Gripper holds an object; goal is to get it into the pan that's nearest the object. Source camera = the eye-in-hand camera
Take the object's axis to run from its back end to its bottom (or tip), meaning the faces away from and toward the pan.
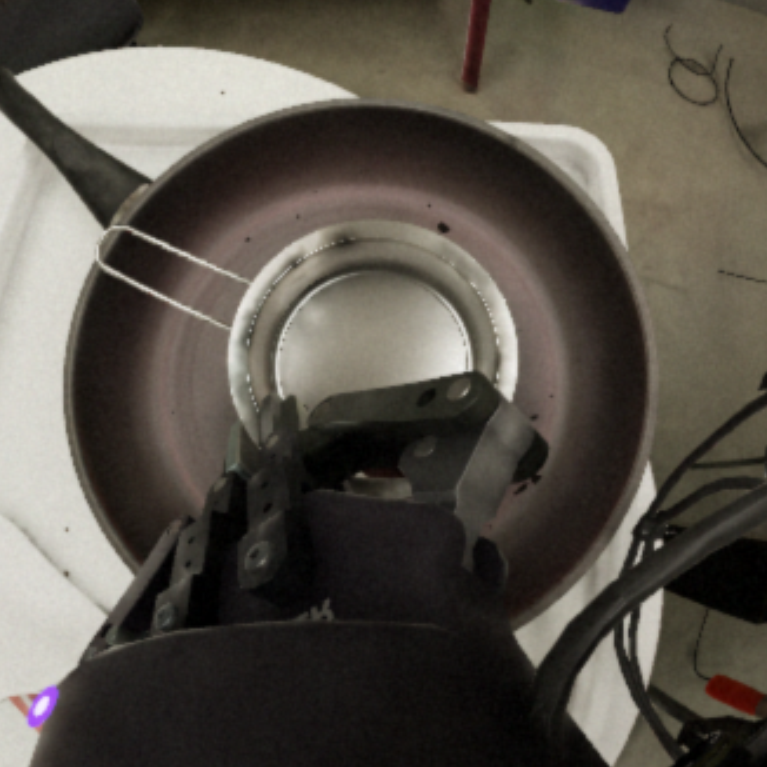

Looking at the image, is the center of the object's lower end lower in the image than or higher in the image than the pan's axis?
lower
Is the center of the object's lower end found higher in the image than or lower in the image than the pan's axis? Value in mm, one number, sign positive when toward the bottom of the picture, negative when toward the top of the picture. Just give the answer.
8
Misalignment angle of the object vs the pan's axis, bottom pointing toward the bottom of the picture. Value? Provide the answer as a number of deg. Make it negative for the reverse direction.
-3
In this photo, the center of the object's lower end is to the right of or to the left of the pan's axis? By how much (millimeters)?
13 mm right
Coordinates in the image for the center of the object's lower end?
[373, 363]
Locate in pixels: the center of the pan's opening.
[347, 360]
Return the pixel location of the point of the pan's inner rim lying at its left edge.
[73, 346]
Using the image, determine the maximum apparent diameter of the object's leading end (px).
208
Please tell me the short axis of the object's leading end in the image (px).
201
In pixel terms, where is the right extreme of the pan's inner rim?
[646, 333]
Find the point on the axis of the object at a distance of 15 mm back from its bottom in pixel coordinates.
[372, 359]
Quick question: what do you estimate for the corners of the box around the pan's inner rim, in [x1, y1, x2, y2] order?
[72, 105, 649, 665]
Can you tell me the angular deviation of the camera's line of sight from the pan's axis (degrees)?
11
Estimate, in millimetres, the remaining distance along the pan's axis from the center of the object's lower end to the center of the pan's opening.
Hard to tell from nearly end-on: about 19 to 43 mm. A look from the side would help.
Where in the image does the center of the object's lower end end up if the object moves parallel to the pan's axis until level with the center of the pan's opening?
[376, 376]
